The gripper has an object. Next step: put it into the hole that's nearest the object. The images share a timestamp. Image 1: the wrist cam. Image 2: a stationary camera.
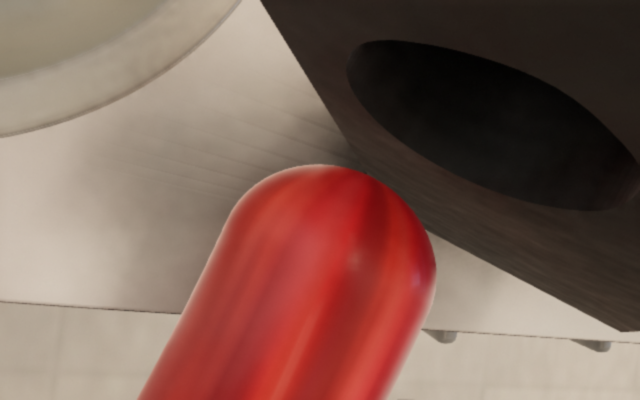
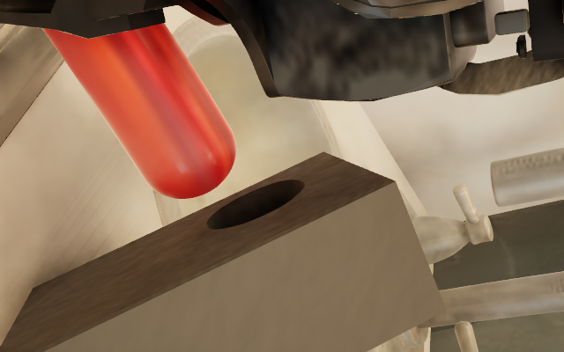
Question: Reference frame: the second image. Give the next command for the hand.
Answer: Tilt the object's rear end 10 deg right and 7 deg towards the camera, pivoting on its leading end. Move the object 8.0 mm right and 6.9 mm towards the camera. Then slide it straight in.
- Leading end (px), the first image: (386, 185)
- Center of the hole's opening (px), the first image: (471, 135)
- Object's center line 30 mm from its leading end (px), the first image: (247, 382)
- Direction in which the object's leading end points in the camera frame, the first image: [0.56, -0.82, -0.12]
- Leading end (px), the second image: (214, 188)
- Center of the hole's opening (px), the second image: (255, 203)
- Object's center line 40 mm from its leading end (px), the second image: (122, 59)
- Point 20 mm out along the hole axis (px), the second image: (222, 131)
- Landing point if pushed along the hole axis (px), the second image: (224, 210)
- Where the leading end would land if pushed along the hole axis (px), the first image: (413, 139)
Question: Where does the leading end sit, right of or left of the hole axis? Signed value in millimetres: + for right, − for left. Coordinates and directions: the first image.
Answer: -5.0
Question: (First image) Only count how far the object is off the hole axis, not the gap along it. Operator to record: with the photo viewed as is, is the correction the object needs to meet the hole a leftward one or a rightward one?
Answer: Rightward
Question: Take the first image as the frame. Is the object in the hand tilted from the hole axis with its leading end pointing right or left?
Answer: Right
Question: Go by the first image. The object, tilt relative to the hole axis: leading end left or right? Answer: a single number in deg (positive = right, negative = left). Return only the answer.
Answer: 5
